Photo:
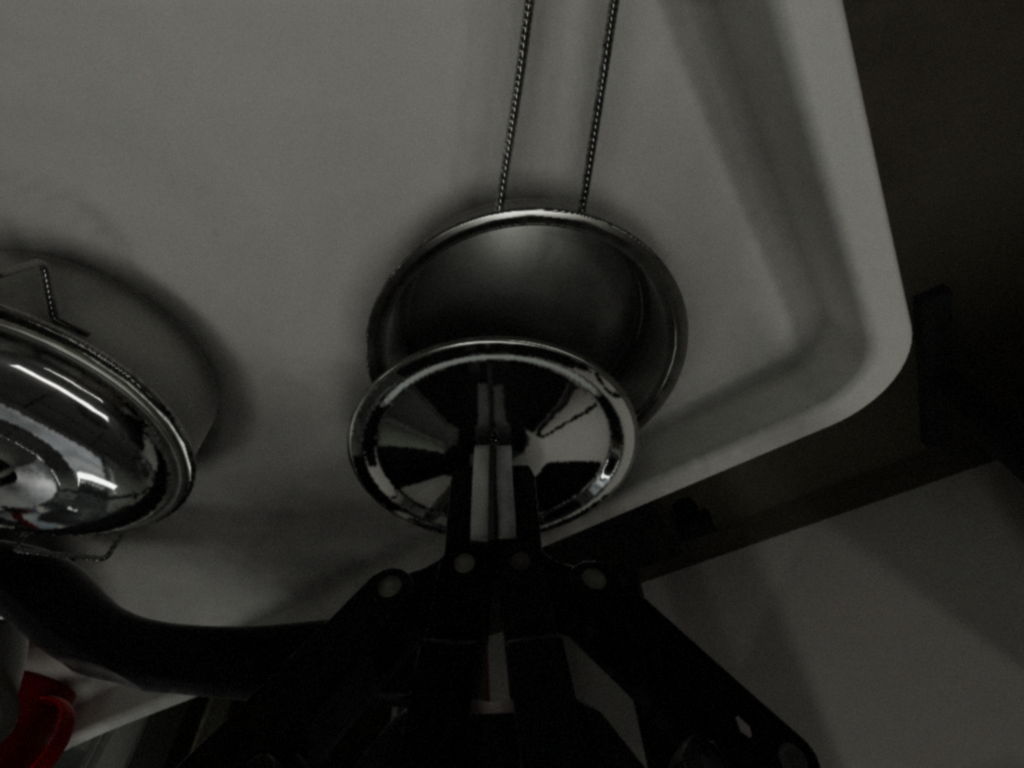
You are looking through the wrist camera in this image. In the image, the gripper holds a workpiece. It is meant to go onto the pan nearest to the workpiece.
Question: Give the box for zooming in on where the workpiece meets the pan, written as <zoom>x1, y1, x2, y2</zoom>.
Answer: <zoom>200, 60, 800, 660</zoom>
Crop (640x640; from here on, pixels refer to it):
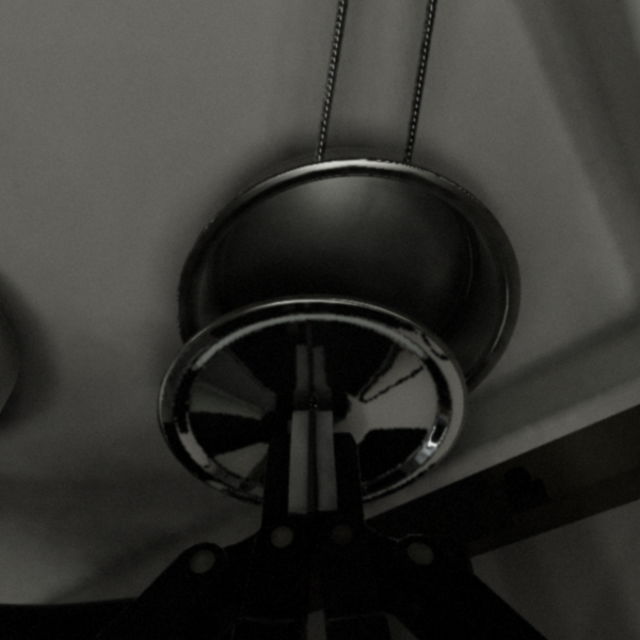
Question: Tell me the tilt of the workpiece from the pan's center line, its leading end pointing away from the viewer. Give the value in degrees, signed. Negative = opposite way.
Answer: -1
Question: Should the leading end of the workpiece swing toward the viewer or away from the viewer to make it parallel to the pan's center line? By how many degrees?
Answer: Away, 1 degree
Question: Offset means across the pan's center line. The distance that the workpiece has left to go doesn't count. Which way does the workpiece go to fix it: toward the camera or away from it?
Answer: Toward the camera, 34 mm.
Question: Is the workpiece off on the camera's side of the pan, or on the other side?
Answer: the other side
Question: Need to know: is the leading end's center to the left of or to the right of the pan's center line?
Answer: Left
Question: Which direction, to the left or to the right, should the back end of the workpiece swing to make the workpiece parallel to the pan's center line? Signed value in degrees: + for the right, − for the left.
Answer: 0
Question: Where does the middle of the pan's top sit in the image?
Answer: [350, 328]
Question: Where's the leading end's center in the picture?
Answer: [314, 417]
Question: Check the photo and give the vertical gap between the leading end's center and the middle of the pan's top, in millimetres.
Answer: 2 mm
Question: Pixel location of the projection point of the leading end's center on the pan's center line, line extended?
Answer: [350, 332]
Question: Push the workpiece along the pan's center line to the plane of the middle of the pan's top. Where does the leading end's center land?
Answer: [314, 413]
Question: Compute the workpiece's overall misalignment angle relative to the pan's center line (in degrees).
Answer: 1 degree
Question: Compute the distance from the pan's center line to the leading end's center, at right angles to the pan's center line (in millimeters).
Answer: 37 mm
